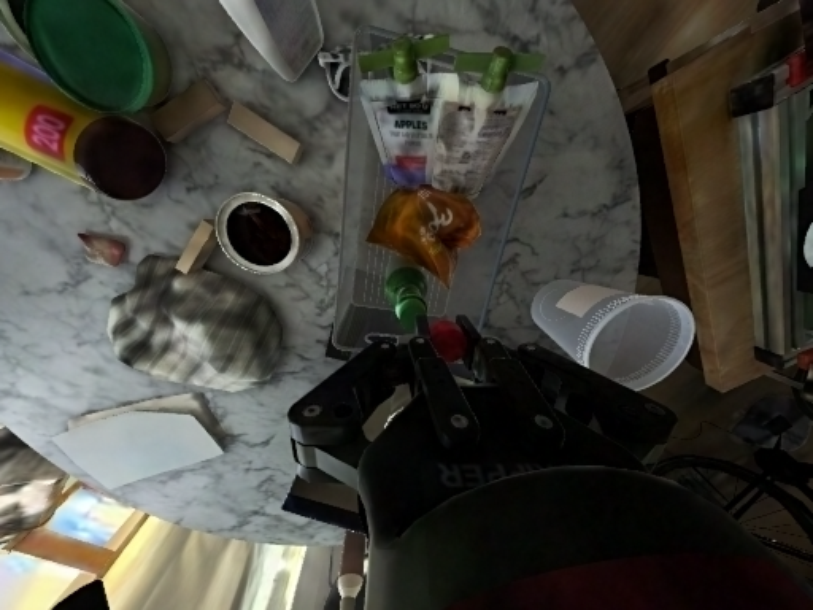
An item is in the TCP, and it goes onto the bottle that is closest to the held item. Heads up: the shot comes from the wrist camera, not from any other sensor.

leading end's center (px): (443, 337)
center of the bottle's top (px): (413, 318)
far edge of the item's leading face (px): (448, 352)
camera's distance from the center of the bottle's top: 18.2 cm
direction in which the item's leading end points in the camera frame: [-0.06, -0.33, 0.94]
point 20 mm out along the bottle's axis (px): (416, 330)
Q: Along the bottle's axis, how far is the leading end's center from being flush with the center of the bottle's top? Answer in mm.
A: Unclear from this far: roughly 13 to 32 mm. A closer look would settle it.
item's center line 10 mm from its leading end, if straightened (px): (446, 344)
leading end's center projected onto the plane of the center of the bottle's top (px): (435, 320)
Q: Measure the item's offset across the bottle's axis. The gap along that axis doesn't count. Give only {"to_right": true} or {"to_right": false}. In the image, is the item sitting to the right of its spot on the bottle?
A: {"to_right": true}
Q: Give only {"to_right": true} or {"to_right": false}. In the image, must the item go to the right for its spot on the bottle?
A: {"to_right": false}
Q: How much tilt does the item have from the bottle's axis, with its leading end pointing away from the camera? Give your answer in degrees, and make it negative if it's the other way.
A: 0.2
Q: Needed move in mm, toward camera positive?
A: 7.3 mm
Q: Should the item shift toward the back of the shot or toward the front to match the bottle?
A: Toward the front
